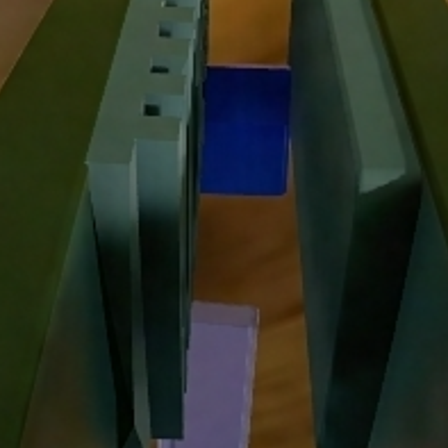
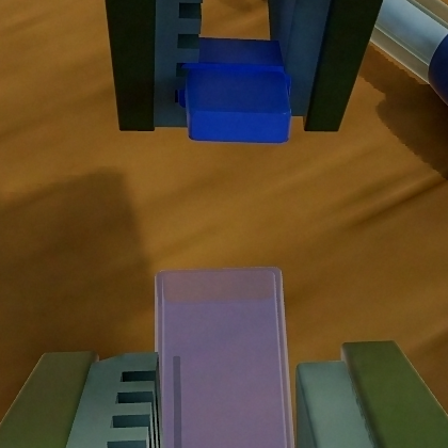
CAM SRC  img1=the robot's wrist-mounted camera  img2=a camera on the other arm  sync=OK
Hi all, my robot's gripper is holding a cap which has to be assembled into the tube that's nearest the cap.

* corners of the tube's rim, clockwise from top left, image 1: x=169, y=299, x=254, y=308, x=252, y=326, x=164, y=317
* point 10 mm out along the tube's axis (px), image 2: x=215, y=201
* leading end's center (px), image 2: x=240, y=127
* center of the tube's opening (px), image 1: x=209, y=313
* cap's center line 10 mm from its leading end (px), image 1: x=243, y=93
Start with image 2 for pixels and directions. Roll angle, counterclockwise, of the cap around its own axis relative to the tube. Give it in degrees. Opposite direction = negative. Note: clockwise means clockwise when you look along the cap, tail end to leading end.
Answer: 6
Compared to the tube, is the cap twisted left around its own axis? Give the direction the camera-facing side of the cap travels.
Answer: no
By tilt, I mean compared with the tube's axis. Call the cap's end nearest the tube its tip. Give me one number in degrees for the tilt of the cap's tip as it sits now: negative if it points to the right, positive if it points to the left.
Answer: -2°
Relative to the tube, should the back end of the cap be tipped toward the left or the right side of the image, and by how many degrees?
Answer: Toward the right side, 2 degrees
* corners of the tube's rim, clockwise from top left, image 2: x=161, y=273, x=274, y=269, x=274, y=298, x=164, y=303
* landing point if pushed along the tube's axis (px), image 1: x=230, y=328
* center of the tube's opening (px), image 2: x=218, y=286
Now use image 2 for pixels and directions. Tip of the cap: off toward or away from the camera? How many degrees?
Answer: Toward, 11°
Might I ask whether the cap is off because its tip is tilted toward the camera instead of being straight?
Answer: Yes
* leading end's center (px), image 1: x=239, y=191
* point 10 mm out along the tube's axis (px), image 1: x=214, y=235
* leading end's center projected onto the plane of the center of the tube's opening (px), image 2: x=247, y=264
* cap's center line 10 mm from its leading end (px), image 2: x=233, y=73
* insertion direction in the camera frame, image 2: [0.04, 0.84, -0.55]
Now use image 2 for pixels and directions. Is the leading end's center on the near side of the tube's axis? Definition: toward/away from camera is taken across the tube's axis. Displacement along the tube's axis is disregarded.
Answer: yes
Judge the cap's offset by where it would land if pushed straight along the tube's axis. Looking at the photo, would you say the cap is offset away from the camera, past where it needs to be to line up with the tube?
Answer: No
